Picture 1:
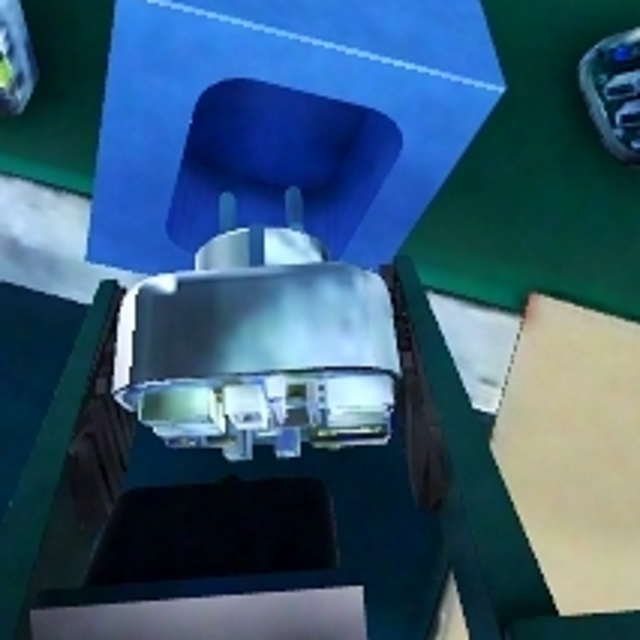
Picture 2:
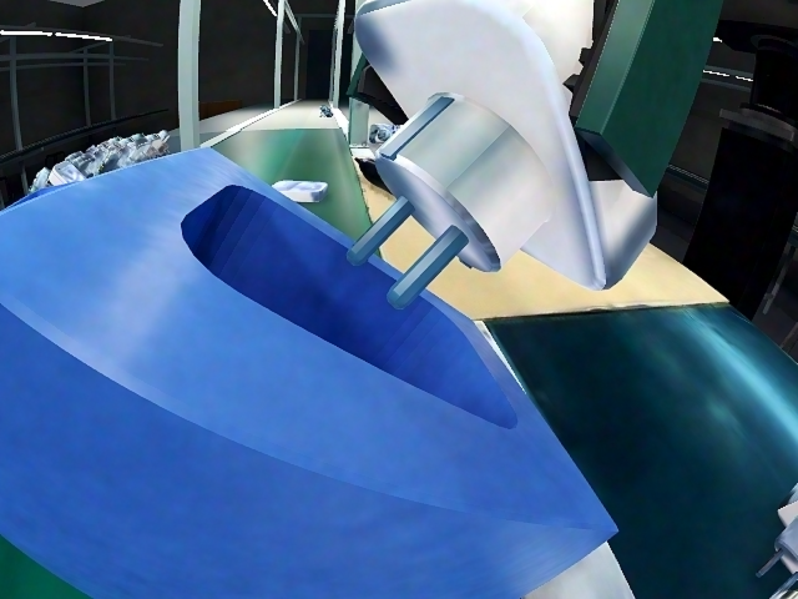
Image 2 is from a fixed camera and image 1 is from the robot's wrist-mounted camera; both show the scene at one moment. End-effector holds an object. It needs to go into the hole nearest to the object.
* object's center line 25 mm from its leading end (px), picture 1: [263, 274]
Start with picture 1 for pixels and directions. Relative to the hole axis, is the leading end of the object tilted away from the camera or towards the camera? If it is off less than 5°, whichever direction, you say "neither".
towards
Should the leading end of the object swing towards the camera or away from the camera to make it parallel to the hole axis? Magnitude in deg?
12° away
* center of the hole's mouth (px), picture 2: [368, 296]
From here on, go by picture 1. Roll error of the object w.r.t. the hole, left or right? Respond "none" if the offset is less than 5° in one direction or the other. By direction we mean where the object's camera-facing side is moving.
left
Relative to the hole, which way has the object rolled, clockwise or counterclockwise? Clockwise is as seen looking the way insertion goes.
counterclockwise
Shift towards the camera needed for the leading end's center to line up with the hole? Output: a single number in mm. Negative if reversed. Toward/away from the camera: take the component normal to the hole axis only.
-4.8
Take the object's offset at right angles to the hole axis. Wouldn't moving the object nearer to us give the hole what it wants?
No
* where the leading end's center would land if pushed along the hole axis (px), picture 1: [261, 179]
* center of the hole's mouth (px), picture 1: [274, 191]
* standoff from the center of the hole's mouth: 4.3 mm
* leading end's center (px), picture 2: [368, 281]
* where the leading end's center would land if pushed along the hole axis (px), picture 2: [356, 297]
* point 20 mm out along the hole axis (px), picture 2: [423, 225]
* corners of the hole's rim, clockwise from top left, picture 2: [153, 240], [238, 178], [454, 318], [535, 442]
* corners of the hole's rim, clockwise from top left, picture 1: [204, 66], [419, 120], [325, 283], [159, 247]
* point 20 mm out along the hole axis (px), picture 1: [268, 247]
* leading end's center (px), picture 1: [260, 190]
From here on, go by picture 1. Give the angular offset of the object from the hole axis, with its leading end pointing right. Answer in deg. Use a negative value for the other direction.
-8
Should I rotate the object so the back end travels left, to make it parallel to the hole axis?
yes
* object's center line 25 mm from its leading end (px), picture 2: [451, 197]
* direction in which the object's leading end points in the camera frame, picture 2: [-0.69, 0.72, 0.01]
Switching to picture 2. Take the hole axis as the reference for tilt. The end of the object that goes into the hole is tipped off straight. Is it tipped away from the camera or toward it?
toward
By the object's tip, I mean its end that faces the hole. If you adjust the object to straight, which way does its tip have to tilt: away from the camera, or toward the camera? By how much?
Away from the camera, 13 degrees
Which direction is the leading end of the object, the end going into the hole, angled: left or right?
left
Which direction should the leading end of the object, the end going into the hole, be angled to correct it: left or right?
right
